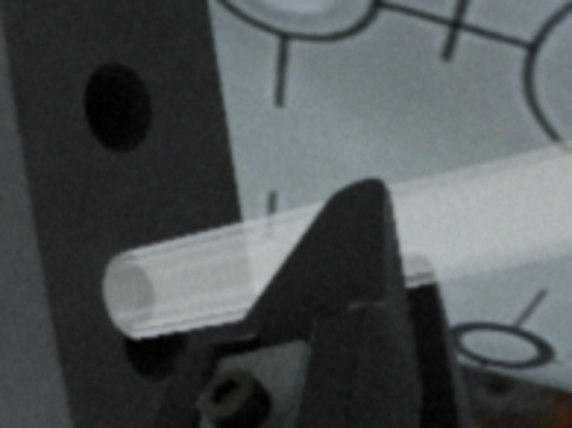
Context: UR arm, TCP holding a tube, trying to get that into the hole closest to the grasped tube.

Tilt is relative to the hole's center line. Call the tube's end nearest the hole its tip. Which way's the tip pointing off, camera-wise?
Toward the camera.
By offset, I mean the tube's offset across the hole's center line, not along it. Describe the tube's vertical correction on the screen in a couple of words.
Move it down
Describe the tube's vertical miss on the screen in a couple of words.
Too far up
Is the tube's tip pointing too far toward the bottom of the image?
Yes
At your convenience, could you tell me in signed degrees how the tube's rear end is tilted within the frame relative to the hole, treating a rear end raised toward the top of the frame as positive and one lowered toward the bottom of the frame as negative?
+9.4°
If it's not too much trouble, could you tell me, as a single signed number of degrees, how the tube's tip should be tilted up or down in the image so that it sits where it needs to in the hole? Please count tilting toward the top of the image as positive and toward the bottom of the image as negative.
+9.4°
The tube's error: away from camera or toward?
Toward the camera.
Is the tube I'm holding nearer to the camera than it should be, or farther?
It's nearer than it should be.
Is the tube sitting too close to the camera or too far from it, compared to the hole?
Too close
